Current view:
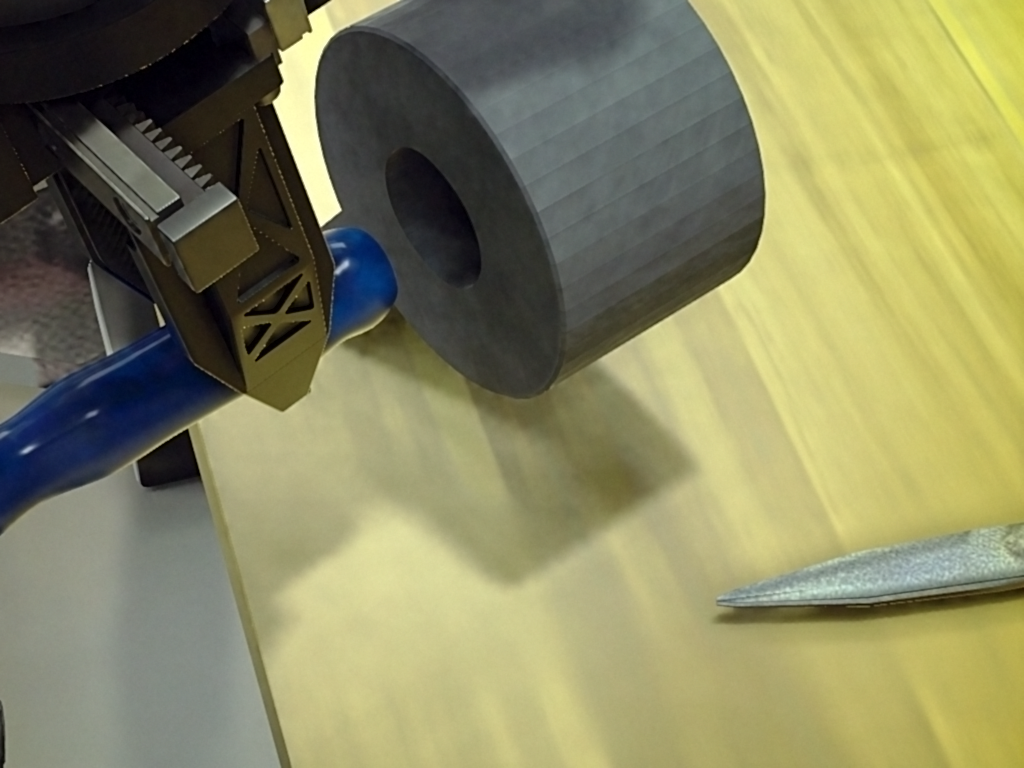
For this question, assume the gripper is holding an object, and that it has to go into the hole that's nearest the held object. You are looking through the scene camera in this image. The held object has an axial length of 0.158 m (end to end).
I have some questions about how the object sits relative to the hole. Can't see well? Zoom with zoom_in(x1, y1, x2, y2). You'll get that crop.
zoom_in(40, 10, 650, 620)
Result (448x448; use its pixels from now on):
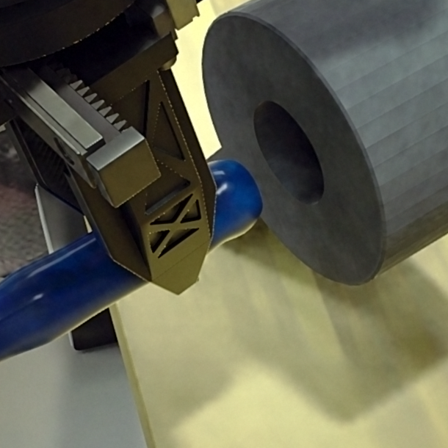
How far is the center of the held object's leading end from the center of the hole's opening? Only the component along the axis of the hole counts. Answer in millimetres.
12.6 mm
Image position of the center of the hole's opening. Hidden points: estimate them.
(288, 153)
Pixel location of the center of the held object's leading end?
(246, 186)
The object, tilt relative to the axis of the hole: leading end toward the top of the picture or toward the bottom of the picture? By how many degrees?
0°
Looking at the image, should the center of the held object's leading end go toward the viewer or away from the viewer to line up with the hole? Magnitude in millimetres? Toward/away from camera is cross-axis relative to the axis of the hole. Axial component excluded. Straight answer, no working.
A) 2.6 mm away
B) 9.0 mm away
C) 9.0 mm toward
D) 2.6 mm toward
D
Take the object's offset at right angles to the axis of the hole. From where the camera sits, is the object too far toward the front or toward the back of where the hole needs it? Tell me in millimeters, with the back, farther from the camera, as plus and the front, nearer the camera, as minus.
+2.6 mm
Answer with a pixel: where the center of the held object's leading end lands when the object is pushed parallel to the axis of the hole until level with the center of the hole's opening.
(288, 163)
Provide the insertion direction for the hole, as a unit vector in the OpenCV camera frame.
[0.78, -0.47, 0.41]
